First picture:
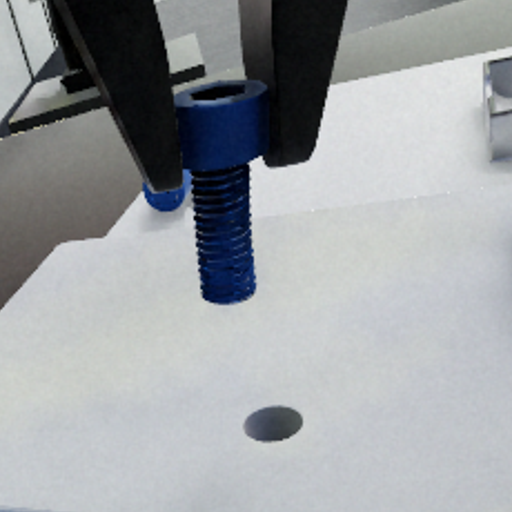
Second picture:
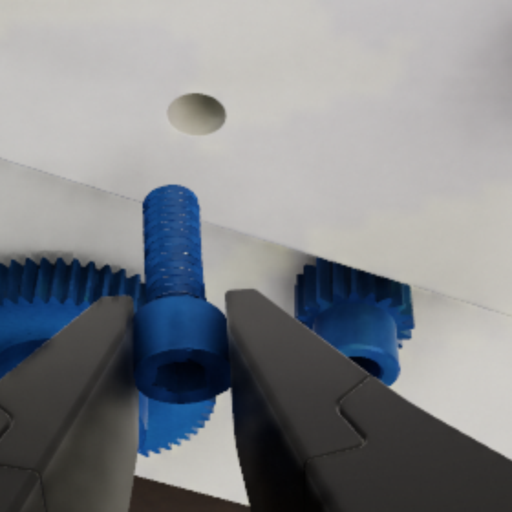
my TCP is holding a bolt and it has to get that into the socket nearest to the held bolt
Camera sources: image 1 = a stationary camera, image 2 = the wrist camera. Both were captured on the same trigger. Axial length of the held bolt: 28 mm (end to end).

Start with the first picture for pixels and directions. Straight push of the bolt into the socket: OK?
No. Swing the bolt's rear end 7° left, pivoting on its leading end. Move the bolt 2.6 mm right and 3.6 mm closer to the camera. Then push it straight in.
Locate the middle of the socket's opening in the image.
(272, 423)
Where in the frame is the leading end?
(228, 294)
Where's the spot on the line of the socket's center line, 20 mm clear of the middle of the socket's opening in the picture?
(251, 311)
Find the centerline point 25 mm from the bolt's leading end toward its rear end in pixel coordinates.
(217, 117)
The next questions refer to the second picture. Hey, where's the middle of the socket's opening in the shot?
(196, 115)
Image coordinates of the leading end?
(171, 203)
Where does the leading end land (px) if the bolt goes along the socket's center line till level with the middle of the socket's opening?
(181, 96)
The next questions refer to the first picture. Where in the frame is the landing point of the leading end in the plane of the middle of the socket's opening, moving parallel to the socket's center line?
(252, 412)
